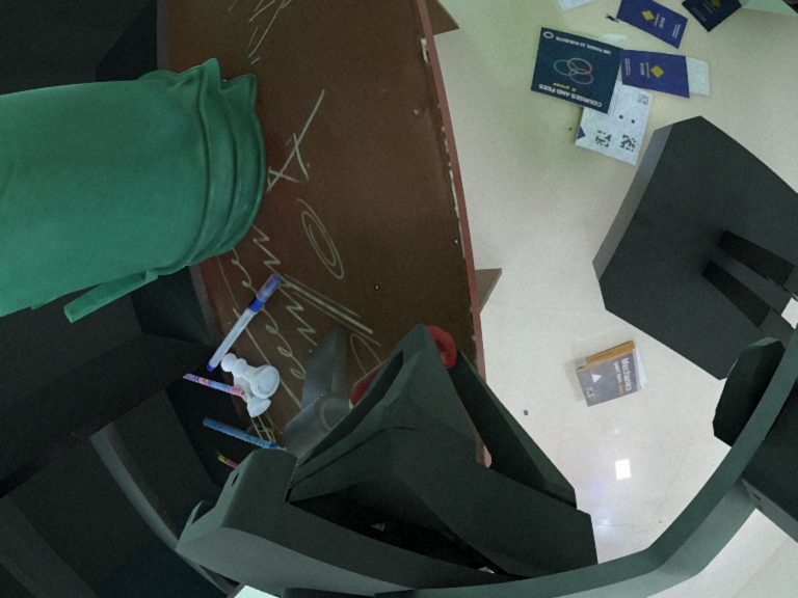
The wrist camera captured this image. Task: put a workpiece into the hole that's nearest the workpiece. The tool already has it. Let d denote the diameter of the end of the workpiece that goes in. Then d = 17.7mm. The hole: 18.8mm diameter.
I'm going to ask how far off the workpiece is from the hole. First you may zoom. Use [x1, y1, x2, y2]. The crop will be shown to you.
[280, 380, 390, 490]
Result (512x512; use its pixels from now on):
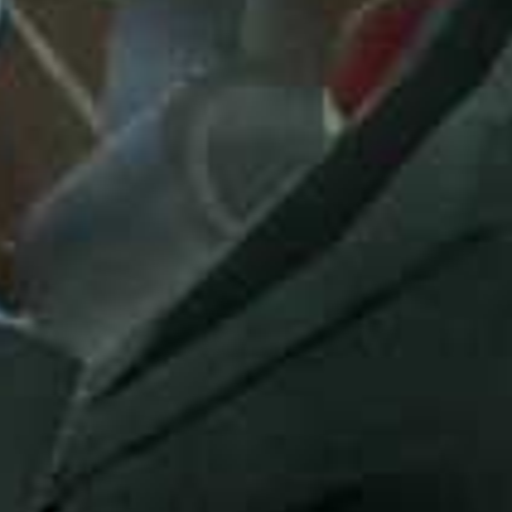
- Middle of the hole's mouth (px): (275, 171)
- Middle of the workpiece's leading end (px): (354, 112)
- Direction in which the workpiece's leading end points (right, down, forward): [-0.60, 0.55, 0.58]
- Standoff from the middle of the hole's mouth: 22.1 mm
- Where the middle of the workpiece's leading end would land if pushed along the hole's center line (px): (254, 183)
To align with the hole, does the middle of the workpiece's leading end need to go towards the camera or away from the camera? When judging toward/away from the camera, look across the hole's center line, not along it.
Away
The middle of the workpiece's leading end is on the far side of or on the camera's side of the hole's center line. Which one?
Camera's side
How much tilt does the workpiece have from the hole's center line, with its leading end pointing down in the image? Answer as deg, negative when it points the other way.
-1
